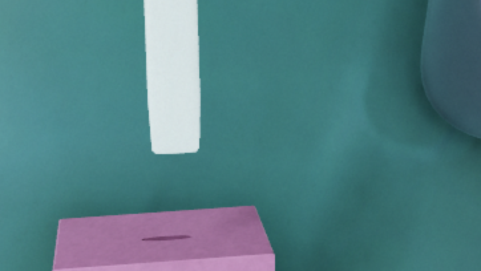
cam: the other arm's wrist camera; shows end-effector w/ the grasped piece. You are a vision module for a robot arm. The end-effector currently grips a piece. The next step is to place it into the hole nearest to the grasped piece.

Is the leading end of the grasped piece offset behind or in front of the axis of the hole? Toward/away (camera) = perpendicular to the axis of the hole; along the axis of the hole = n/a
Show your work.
Leading end at (175, 153), hole at (166, 238)
Gap along the axis ≈ 35.2 mm
Pushed straight in, it lands at (179, 243)
Its miss has a component of 6.3 px toward the viewer
Scale that way ≈ 1.27 px/mm
Offset = 6.3 / 1.27 = 5.0 mm
So: In front
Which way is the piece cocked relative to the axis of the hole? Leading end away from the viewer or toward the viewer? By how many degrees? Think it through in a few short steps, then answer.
If it were straight, the piece would be seen about 69° from end-on
It's seen about 67° from end-on
Its rear end leans 69 - 67 = 2° toward the viewer, so its leading end points away from the viewer
So: Away, 2°
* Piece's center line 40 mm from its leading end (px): (171, 42)
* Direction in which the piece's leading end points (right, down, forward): [0.04, 0.95, 0.30]
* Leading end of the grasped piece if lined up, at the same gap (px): (162, 148)
